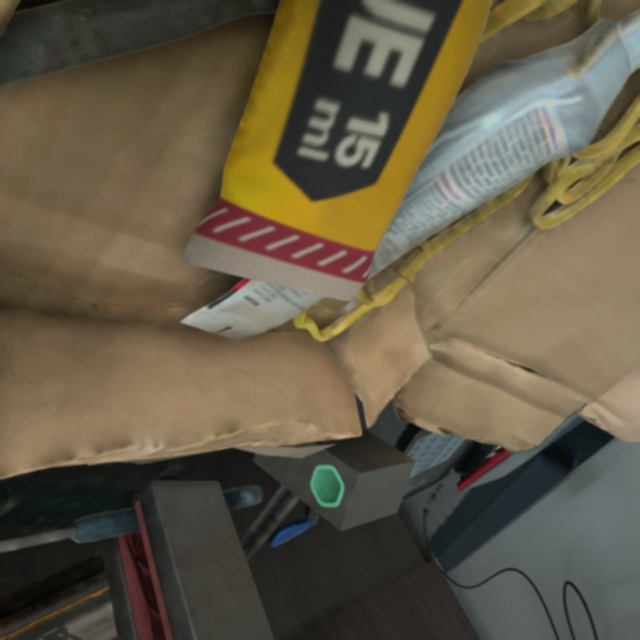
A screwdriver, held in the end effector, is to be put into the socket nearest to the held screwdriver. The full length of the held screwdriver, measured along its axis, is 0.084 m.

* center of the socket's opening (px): x=326, y=486
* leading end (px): x=258, y=493
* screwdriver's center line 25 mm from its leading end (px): x=184, y=508
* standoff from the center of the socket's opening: 32 mm
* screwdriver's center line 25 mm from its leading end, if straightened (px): x=176, y=511
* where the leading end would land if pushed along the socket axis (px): x=336, y=476
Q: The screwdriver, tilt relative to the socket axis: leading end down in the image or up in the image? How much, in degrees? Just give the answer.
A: 0°
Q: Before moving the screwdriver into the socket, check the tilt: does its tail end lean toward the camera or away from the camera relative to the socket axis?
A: toward
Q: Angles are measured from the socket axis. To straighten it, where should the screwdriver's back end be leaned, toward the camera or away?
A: It should be leaned away from the camera.
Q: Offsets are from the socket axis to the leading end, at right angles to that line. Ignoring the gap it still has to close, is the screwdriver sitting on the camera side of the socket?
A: Yes
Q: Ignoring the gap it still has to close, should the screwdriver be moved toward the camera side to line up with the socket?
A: No
